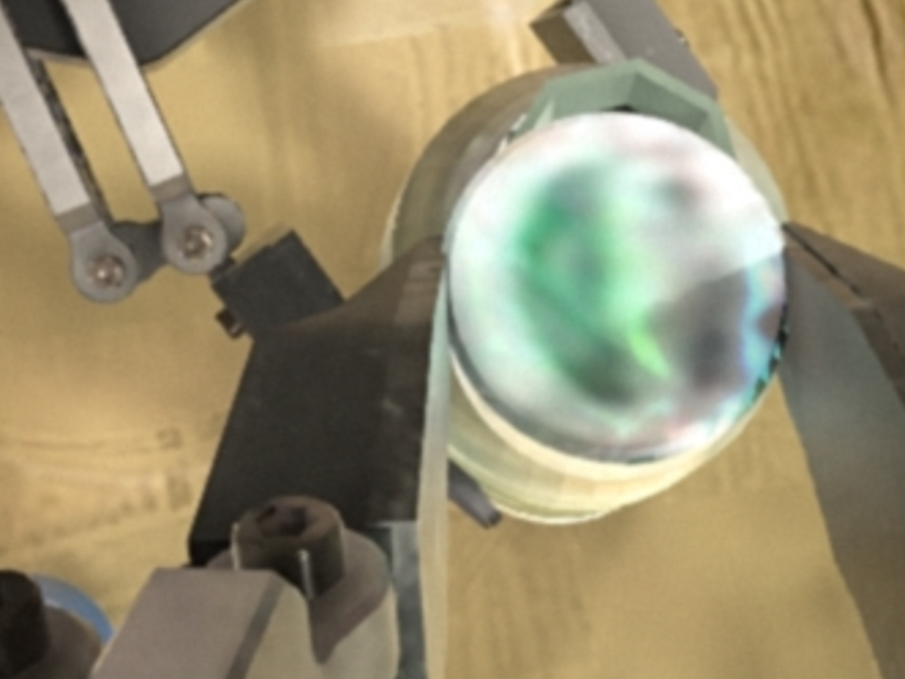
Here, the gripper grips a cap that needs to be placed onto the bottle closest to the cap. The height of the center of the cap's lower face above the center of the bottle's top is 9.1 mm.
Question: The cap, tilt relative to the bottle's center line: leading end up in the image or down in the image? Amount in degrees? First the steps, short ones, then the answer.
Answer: Leading end at (606, 317)
10 mm back along its center line: (613, 293)
If it were straight, that would be at (616, 299)
The difference has a component of 6.0 px up in the image
At about 11.35 px/mm, that's 6.0 / 11.35 = 0.5 mm
Its back end leans asin(0.5 / 10) = 3° that way, so its leading end points down in the image
So: 3° down
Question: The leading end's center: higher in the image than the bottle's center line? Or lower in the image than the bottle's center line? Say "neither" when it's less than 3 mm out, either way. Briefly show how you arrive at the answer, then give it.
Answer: Leading end at (606, 317), bottle at (623, 176)
Gap along the axis ≈ 9.1 mm
Pushed straight on, it lands at (597, 331)
Its miss has a component of 155.3 px down in the image
Scale that way ≈ 9.76 px/mm
Offset = 155.3 / 9.76 = 15.9 mm
So: lower
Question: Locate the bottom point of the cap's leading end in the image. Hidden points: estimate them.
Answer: (608, 481)
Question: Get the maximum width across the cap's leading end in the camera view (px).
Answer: 325
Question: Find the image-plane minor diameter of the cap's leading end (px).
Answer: 312
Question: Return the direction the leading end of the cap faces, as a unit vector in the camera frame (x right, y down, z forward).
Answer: [0.00, 0.21, 0.98]
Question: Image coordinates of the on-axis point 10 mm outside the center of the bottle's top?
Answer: (633, 150)
